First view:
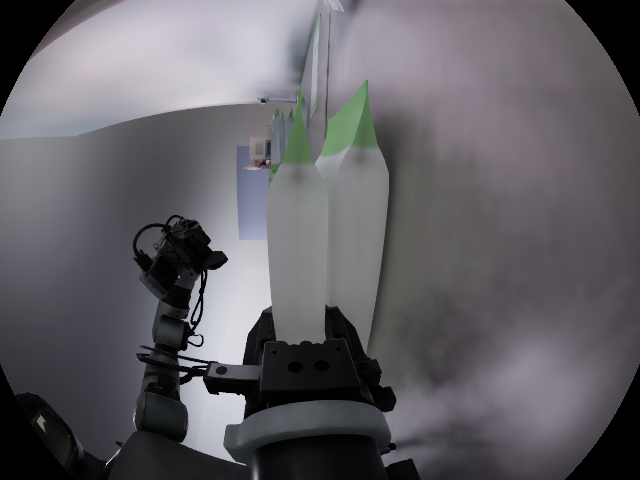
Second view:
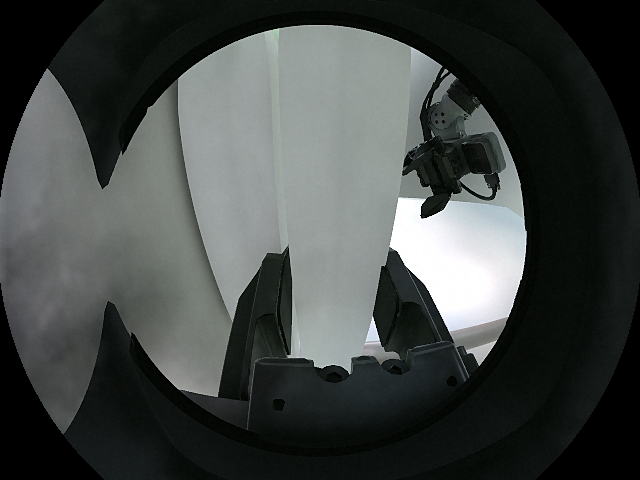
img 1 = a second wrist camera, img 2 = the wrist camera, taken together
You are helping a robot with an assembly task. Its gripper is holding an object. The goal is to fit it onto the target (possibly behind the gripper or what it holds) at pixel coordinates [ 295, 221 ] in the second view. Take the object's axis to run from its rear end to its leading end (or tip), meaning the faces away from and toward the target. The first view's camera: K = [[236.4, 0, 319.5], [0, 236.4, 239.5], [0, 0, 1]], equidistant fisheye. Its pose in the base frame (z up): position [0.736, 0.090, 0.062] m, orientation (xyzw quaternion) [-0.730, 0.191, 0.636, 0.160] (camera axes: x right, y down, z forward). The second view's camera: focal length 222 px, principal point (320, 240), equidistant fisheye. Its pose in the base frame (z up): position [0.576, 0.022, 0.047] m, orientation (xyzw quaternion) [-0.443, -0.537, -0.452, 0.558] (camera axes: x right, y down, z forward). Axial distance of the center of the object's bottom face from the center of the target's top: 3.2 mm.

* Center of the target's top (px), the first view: (316, 269)
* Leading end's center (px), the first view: (314, 290)
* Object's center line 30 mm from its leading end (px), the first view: (281, 291)
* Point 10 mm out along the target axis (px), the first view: (305, 269)
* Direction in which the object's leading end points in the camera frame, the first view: [0.99, -0.01, 0.12]
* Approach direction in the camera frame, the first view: [0.99, -0.01, 0.14]
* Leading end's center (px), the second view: (298, 211)
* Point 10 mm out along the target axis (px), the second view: (310, 221)
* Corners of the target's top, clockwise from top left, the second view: (272, 56), (298, 93), (303, 264), (299, 372)
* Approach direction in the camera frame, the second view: [-1.00, 0.01, -0.03]
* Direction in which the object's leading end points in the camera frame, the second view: [-1.00, 0.02, -0.04]
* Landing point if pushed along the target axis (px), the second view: (293, 211)
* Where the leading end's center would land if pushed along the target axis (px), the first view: (318, 290)
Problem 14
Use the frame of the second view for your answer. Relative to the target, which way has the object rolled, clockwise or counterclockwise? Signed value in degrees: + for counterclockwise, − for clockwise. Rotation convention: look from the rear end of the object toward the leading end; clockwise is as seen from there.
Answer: 1
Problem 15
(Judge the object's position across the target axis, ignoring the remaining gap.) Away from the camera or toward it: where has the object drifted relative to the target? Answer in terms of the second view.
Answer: Toward it
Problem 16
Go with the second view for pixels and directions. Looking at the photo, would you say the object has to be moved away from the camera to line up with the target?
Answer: Yes
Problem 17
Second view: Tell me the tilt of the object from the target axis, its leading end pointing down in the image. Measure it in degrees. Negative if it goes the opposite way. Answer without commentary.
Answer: 1
